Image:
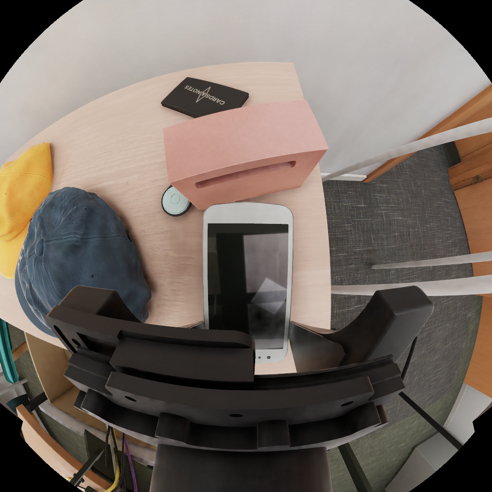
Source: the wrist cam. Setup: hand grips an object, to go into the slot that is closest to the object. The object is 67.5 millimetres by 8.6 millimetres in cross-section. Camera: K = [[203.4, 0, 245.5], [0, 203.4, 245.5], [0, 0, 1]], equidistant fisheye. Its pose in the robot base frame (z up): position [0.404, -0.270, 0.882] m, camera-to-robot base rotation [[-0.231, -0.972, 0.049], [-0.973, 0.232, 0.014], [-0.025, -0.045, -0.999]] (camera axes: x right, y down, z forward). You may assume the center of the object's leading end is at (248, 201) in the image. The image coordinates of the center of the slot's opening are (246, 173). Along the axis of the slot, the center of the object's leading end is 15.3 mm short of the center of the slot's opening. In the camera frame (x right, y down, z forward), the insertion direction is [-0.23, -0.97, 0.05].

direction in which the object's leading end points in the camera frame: [0.01, -1.00, -0.03]
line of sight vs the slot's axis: 67°
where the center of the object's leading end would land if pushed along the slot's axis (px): (243, 182)
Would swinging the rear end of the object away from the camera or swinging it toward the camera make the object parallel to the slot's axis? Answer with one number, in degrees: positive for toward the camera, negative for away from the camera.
3
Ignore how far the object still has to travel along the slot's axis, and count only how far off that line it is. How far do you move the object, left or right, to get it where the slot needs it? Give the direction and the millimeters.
3.3 mm right
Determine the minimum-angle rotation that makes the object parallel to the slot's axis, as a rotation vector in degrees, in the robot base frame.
[0, 4, 14]
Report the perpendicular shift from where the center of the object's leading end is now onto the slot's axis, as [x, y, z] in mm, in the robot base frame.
[0.0, -2.2, 17.1]
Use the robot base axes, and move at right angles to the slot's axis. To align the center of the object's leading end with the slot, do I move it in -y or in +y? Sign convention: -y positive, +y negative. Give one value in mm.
2.2
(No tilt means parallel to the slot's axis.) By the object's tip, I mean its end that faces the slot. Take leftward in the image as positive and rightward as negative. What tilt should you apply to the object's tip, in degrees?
14°
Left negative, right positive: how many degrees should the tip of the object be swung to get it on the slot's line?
-14°
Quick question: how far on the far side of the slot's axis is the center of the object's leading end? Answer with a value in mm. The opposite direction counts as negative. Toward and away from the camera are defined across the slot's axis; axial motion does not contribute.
17.0
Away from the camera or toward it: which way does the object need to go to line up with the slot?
toward
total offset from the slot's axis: 17.3 mm
